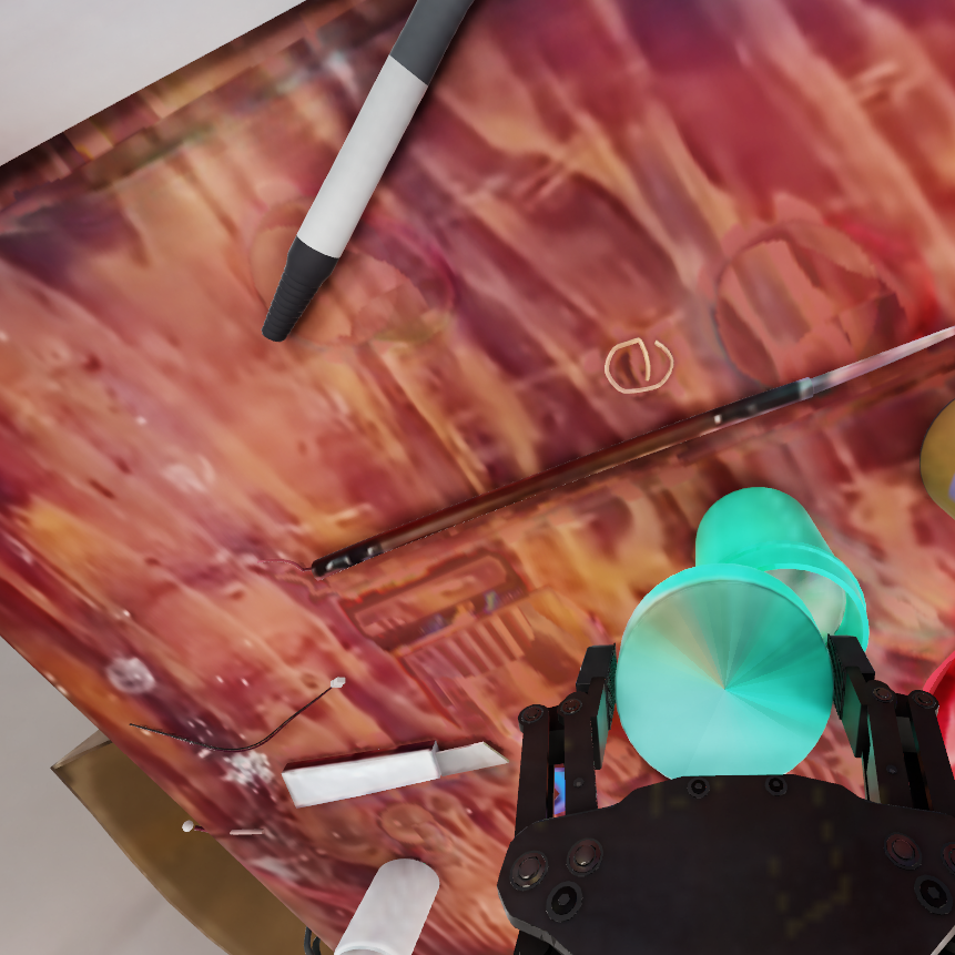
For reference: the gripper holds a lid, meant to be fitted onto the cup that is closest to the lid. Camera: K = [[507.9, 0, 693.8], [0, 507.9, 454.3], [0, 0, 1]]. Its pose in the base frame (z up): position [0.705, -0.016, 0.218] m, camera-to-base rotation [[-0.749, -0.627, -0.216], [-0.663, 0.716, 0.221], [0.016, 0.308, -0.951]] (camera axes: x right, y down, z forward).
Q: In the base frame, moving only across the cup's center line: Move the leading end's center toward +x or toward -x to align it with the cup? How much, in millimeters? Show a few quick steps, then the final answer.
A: Move to the right ≈ 21.0 mm, along [-0.61, -0.79, 0.00]
Move away from the viewer ≈ 2.7 mm, along [-0.79, 0.61, 0.00]
x: 21.0 × -0.61 + 2.7 × -0.79 = -14.9 mm
Answer: 14.9 mm -x
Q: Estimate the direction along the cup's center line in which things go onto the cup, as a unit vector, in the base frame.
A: [0.00, 0.00, -1.00]
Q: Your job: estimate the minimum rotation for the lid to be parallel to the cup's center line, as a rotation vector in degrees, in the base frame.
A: [-10, -9, 0]
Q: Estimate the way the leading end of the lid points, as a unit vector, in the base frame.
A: [-0.16, 0.17, -0.97]
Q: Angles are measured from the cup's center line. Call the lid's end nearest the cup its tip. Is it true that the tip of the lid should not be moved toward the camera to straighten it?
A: No
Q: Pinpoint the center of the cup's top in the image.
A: (782, 640)
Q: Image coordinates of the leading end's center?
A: (721, 663)
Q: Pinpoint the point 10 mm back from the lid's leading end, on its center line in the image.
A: (723, 679)
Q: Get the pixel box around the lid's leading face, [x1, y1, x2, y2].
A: [619, 563, 823, 760]
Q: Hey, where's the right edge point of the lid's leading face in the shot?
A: (822, 645)
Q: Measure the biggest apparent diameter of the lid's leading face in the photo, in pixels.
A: 205
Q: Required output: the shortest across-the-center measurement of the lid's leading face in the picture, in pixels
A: 197
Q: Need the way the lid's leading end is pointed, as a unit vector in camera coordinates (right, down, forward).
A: [-0.01, -0.07, 1.00]
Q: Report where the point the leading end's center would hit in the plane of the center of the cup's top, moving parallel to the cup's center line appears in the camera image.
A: (719, 644)
